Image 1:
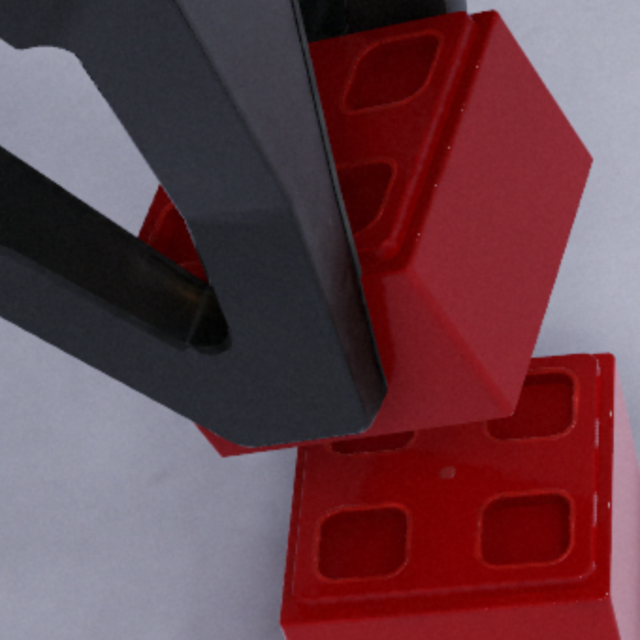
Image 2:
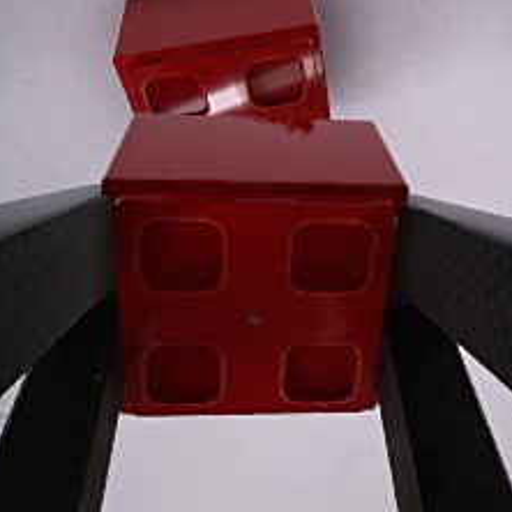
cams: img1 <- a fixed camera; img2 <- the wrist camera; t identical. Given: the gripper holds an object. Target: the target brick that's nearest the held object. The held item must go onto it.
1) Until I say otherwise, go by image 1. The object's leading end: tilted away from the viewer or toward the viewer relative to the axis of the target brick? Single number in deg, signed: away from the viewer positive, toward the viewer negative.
-6
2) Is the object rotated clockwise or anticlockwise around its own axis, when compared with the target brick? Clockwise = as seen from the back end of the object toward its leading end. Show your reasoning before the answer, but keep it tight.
Across its leading end, its midline runs from [267, 329] to [556, 282]
Matched to the target brick, that would run from [260, 357] to [561, 254]
So it's rolled about 13° clockwise
So: Clockwise
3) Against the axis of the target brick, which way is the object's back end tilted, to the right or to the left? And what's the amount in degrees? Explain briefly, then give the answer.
Leading end at [408, 306]
10 mm back along its center line: [354, 233]
If it were straight, that would be at [386, 228]
The difference has a component of 32.0 px to the left
At about 11.33 px/mm, that's 32.0 / 11.33 = 2.8 mm
Its back end leans asin(2.8 / 10) = 16° that way, so its leading end points to the right
So: Left, 16°
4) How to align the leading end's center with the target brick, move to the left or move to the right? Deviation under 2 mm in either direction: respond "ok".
ok
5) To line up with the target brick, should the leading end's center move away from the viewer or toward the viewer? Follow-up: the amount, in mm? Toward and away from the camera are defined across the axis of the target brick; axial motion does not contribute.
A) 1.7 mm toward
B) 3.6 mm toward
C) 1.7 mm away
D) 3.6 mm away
A
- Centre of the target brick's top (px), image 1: [447, 472]
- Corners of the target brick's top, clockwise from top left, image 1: [310, 374], [599, 348], [593, 576], [287, 601]
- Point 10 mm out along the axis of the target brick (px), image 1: [427, 401]
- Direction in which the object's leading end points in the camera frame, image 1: [0.45, 0.63, 0.63]
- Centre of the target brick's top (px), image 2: [236, 130]
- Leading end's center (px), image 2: [252, 223]
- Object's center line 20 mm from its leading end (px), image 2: [254, 313]
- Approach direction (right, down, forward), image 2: [-0.10, -0.68, 0.72]
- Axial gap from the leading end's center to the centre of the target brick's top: 20.7 mm
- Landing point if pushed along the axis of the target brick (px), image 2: [248, 129]
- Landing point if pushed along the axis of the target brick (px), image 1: [450, 457]
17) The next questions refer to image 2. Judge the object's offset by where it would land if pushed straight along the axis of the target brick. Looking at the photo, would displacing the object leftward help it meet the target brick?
Yes
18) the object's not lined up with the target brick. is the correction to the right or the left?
to the left
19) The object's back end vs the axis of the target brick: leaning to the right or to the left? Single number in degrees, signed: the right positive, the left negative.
-1
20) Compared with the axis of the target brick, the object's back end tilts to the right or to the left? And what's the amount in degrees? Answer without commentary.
Left, 1°
